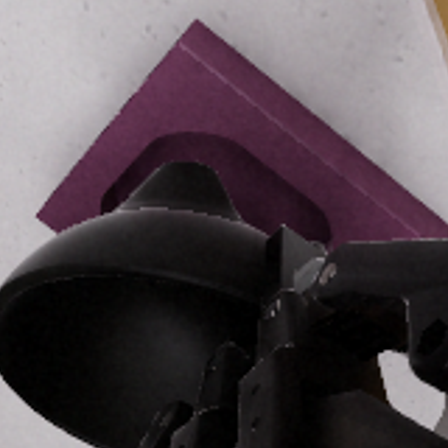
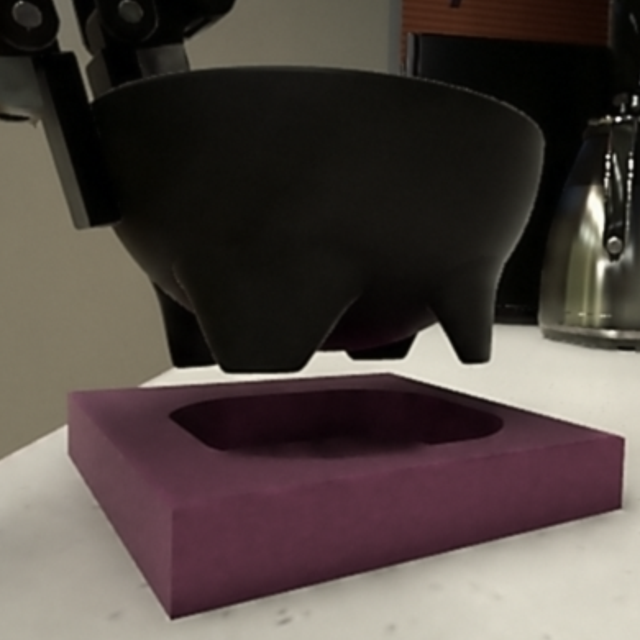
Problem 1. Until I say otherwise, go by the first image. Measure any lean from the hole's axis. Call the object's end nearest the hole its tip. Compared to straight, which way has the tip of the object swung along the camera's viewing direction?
Toward the camera

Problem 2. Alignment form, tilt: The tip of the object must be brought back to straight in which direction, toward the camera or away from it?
The tip must be brought back 3° away from the camera.

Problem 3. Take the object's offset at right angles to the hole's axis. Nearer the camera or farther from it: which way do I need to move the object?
Farther from it.

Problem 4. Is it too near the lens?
Yes

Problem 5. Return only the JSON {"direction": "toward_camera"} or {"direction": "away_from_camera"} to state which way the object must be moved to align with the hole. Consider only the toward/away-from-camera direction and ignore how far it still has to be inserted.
{"direction": "away_from_camera"}

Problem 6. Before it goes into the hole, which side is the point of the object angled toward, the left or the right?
It's angled toward the left.

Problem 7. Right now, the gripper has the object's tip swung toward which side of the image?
Left
